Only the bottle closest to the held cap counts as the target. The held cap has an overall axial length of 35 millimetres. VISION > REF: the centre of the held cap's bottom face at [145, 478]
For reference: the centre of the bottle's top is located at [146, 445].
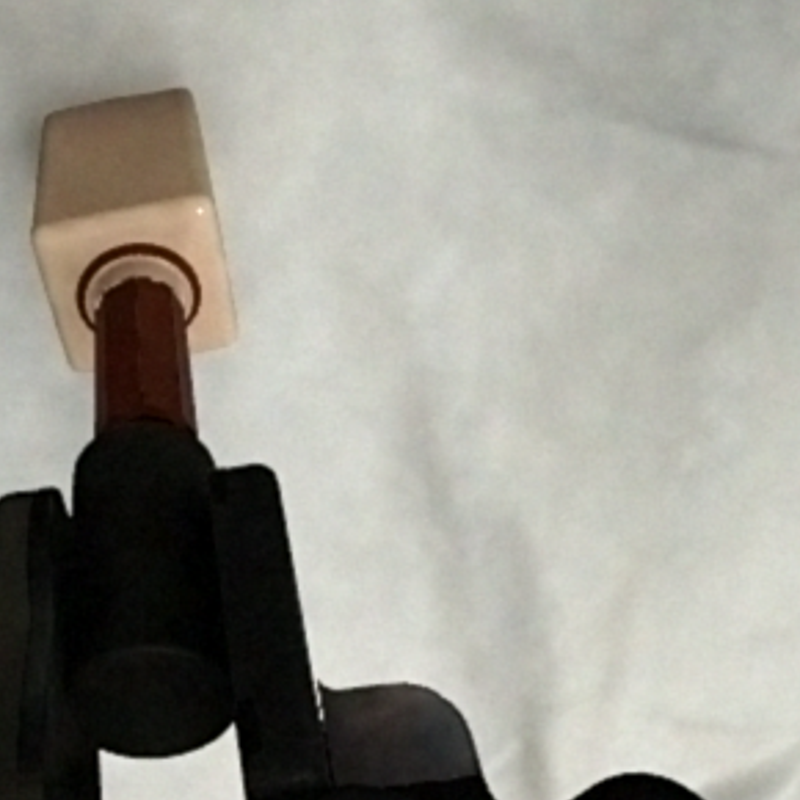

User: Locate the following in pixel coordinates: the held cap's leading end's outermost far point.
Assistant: [147, 532]
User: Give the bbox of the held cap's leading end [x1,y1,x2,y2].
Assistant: [73, 419, 217, 532]
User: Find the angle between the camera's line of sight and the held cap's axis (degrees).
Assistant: 38 degrees
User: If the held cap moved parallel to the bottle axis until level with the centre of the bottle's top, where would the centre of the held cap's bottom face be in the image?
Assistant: [143, 441]
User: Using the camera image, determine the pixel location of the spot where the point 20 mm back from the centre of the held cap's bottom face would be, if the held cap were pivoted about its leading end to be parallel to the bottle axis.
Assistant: [151, 610]
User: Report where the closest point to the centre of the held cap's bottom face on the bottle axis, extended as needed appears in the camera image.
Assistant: [148, 481]
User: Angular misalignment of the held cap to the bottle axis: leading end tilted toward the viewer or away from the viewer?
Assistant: away
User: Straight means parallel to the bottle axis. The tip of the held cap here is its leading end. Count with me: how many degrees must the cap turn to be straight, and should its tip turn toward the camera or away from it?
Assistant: 5 degrees, toward the camera.
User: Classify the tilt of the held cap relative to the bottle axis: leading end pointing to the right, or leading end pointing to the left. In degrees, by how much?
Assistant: right, 1 degree
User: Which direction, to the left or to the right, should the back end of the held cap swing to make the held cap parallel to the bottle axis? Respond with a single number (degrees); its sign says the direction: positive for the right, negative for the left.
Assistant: 1
